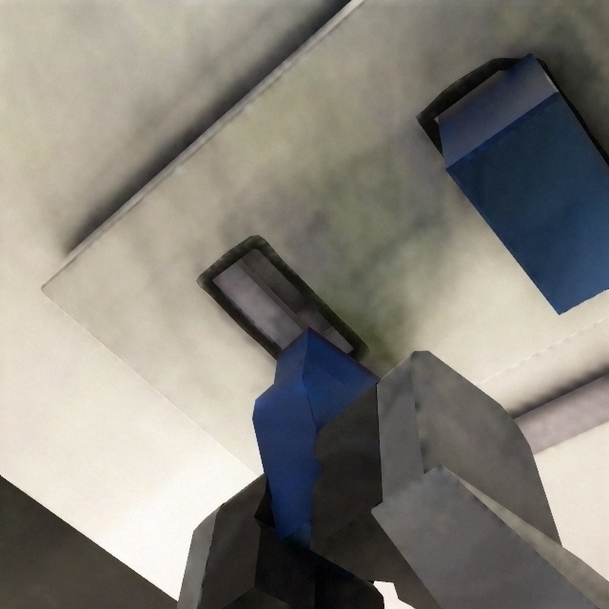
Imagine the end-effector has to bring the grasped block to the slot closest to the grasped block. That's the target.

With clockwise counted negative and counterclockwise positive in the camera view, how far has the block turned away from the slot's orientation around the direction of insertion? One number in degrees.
+9°
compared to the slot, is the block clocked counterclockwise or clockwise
counterclockwise
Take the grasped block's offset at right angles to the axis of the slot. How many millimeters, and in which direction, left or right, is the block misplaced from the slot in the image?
9.5 mm, right
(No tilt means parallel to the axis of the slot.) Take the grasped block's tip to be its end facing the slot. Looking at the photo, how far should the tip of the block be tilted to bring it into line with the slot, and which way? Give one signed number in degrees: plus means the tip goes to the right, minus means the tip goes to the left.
3°
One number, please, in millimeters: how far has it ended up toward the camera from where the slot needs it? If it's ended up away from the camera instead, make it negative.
-5.6 mm
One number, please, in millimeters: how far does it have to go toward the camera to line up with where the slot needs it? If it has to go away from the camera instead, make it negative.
+5.6 mm
